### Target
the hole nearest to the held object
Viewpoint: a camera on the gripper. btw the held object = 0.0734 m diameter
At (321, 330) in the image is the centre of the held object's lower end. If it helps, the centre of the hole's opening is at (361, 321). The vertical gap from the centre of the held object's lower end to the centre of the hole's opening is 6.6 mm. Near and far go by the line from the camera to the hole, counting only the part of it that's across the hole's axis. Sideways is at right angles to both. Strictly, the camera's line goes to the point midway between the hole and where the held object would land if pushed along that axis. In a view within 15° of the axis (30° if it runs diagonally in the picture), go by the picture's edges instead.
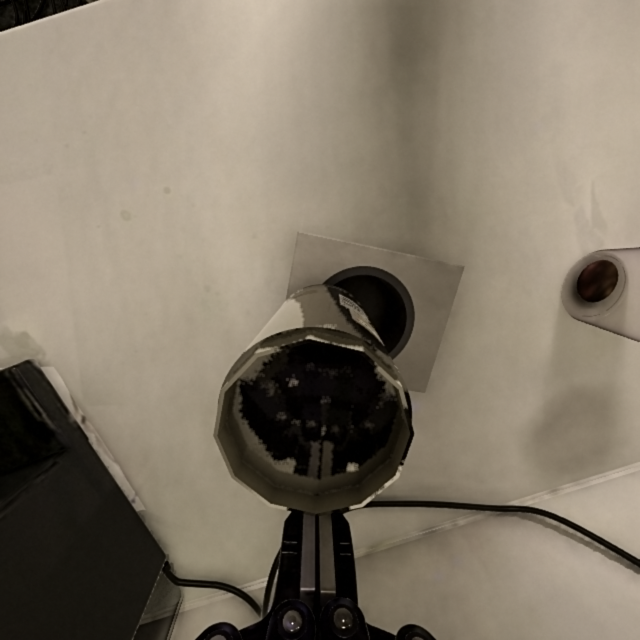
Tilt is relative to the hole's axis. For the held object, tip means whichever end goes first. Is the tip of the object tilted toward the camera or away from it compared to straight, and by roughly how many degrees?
Away from the camera, 3°

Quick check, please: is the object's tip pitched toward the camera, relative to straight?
No

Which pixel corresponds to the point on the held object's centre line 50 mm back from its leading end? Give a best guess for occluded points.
(319, 352)

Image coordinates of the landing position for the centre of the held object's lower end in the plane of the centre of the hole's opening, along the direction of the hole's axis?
(321, 328)

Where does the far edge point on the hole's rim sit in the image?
(380, 358)

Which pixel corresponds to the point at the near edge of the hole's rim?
(340, 280)

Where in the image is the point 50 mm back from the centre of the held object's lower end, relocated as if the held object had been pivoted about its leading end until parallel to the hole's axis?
(327, 353)

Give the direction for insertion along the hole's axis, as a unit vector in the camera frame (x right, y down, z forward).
[-0.07, -0.25, 0.97]

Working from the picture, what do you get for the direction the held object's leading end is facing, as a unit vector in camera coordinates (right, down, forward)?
[0.03, -0.24, 0.97]
